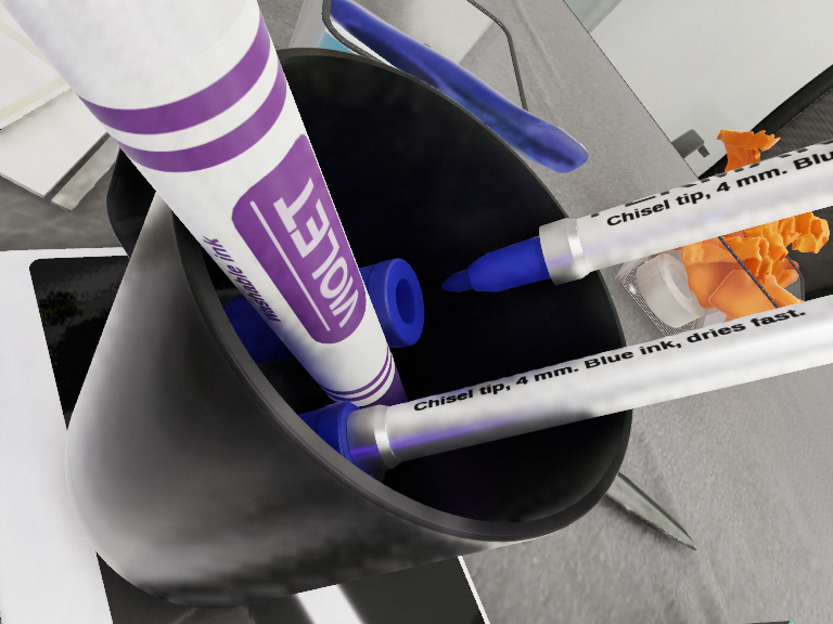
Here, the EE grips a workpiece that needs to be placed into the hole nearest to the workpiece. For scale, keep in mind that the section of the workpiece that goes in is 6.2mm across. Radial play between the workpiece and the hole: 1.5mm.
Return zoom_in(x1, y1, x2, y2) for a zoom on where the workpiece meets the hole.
zoom_in(360, 120, 620, 380)
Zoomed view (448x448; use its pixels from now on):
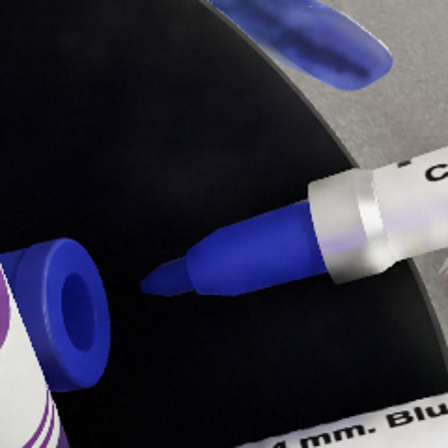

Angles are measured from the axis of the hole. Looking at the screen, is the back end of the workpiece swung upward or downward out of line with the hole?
upward

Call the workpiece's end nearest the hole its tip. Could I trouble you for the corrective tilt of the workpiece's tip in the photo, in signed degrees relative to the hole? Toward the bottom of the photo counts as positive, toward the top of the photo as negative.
-5.7°

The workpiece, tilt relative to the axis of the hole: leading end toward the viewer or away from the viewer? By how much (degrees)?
toward, 1.2°

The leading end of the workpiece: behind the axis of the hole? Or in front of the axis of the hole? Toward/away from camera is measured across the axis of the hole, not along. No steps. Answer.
behind

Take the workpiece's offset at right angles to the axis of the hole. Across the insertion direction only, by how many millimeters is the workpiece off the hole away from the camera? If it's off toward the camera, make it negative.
+2.2 mm
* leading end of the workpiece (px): (142, 287)
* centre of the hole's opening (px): (79, 312)
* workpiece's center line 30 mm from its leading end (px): (386, 217)
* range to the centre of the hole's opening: 11.8 cm
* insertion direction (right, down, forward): [-0.90, 0.15, 0.40]
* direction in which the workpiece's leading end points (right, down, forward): [-0.89, 0.24, 0.39]
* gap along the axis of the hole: 0.81 cm
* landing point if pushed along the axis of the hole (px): (84, 297)
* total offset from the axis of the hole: 0.28 cm
